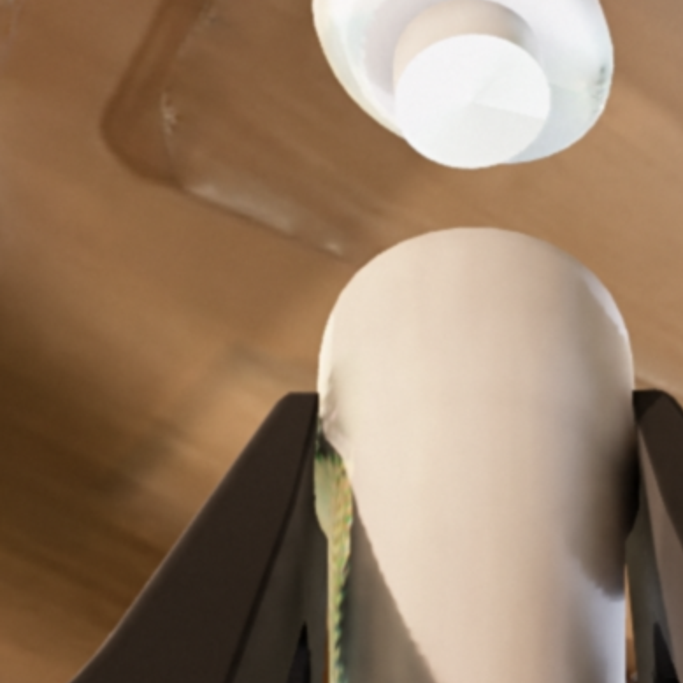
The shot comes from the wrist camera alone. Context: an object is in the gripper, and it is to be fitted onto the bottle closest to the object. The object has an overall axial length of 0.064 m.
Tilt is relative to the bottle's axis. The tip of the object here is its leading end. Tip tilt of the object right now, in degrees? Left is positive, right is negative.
-4°

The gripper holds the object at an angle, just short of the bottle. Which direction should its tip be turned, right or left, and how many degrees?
Left, 4 degrees

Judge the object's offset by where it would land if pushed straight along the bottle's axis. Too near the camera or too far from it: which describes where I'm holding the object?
Too far from it.

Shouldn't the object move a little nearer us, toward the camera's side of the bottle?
Yes

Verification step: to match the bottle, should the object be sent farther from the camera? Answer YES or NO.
NO

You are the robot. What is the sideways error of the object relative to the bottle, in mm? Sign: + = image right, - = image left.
-1.9 mm
